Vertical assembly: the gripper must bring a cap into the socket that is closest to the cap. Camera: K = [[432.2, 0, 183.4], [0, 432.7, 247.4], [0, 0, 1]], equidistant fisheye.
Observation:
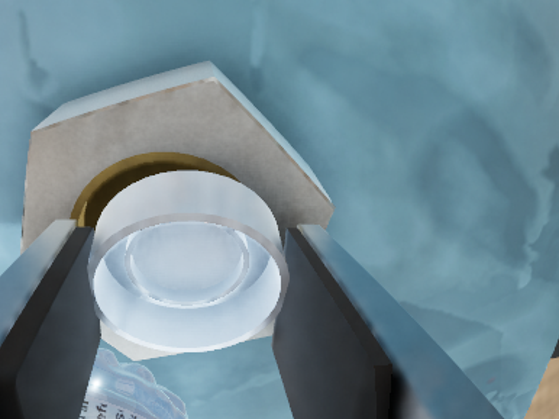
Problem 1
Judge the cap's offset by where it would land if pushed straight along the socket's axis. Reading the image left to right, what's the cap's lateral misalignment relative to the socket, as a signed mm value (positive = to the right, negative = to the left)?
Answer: +4 mm
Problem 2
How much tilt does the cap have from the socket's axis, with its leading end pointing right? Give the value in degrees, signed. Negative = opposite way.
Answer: -2
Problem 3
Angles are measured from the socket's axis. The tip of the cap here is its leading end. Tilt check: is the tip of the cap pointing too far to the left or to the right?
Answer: left
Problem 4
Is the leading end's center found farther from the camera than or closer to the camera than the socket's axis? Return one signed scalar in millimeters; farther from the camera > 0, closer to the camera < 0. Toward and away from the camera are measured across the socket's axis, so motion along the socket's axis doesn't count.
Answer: -4
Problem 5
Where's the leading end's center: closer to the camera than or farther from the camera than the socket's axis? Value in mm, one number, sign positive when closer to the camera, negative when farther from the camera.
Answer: 4
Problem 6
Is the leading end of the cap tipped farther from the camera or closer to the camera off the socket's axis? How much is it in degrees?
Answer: Closer, 10°
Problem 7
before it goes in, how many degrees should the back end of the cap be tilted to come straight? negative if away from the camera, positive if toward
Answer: +10°
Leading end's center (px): (186, 246)
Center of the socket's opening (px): (166, 247)
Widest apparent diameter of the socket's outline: 181 px
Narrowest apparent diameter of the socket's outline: 155 px
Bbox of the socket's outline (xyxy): [76, 161, 256, 316]
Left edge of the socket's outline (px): (76, 241)
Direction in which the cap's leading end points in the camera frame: [0.00, -0.67, 0.74]
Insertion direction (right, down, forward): [0.02, -0.53, 0.85]
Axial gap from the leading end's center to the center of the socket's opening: 5 mm
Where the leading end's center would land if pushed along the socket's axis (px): (187, 232)
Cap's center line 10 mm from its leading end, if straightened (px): (186, 277)
